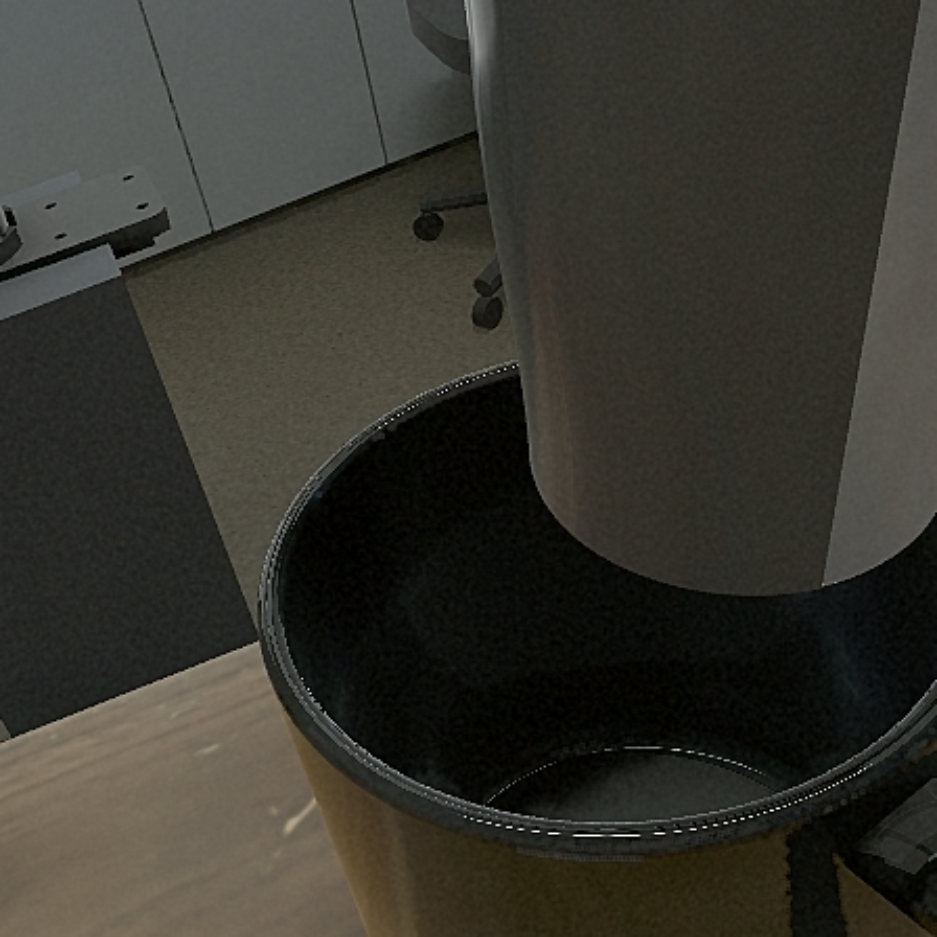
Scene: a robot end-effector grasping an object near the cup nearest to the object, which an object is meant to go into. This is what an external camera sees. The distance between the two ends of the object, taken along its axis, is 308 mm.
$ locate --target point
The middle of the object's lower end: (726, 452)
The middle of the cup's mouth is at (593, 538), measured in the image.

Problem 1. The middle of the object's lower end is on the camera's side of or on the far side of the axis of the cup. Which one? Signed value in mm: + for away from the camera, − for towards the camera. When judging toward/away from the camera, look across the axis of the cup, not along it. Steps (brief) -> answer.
Leading end at (726, 452), cup at (593, 538)
Gap along the axis ≈ 13.2 mm
Pushed straight in, it lands at (730, 534)
Its miss has a component of 4.4 px towards the camera
Scale that way ≈ 5.35 px/mm
Offset = 4.4 / 5.35 = 0.8 mm
So: -0.8

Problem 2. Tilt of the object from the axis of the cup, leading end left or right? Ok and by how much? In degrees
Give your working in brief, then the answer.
Leading end at (726, 452)
50 mm back along its center line: (757, 56)
If it were straight, that would be at (707, 44)
The difference has a component of 45.8 px right
At about 11.64 px/mm, that's 45.8 / 11.64 = 3.9 mm
Its top leans asin(3.9 / 50) = 4° that way, so its leading end points left
So: Left, 4°

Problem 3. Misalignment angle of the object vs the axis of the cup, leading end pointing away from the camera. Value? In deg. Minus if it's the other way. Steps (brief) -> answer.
If it were straight, the object would be seen about 51° from end-on
It's seen about 47° from end-on
Its top leans 51 - 47 = 4° towards the camera, so its leading end points away from the camera
So: 4

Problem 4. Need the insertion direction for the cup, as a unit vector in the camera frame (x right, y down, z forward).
[0.26, 0.78, 0.56]

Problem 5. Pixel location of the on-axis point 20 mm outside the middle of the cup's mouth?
(577, 416)

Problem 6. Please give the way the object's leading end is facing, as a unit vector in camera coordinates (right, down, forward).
[0.20, 0.74, 0.65]

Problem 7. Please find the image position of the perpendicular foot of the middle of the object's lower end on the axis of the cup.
(583, 460)

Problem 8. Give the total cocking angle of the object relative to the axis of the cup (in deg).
7°
